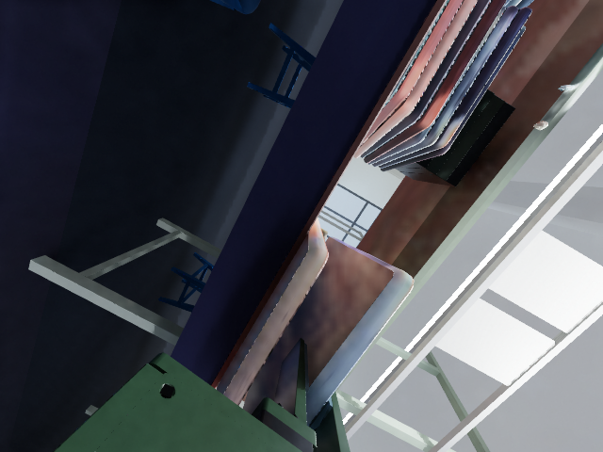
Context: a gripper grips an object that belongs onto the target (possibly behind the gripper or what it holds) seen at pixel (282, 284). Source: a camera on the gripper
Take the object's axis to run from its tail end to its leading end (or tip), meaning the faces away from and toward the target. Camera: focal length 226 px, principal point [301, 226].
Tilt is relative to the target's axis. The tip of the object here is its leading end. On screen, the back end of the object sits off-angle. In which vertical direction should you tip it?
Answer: Up
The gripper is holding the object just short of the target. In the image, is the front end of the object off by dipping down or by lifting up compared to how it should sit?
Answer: up
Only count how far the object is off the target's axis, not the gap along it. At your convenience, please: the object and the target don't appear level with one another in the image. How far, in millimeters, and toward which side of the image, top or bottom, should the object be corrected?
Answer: Toward the top, 10 mm
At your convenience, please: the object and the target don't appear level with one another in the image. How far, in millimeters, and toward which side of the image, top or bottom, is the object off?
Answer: Toward the bottom, 10 mm
